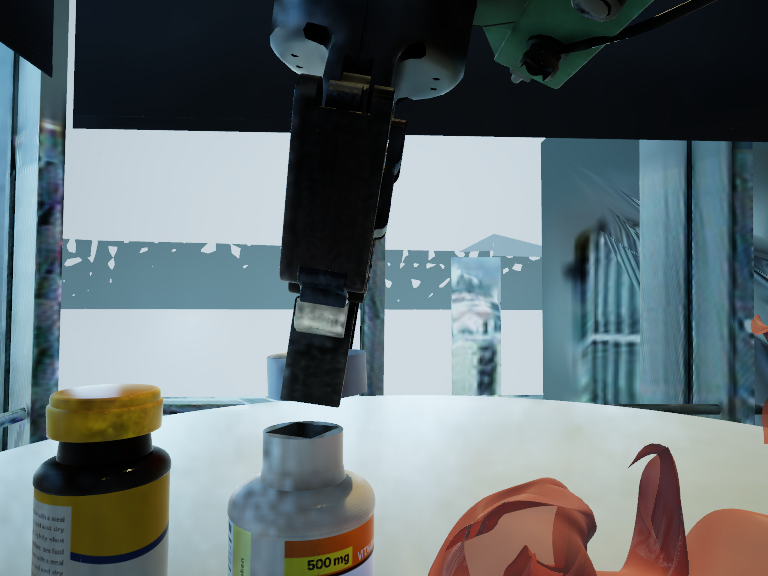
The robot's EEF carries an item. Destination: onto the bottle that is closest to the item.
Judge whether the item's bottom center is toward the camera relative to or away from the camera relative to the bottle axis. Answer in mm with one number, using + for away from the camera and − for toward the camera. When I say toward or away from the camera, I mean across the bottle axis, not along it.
4.6
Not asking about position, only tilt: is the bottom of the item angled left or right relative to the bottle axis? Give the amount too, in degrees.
right, 3°
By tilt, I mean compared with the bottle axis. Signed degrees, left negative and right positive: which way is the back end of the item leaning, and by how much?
-3°
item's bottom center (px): [318, 392]
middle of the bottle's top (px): [303, 429]
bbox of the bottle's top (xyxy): [262, 421, 343, 439]
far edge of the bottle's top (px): [303, 421]
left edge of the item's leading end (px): [268, 395]
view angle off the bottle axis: 77°
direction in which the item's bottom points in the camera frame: [0.05, 1.00, -0.04]
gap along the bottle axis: 13.6 mm
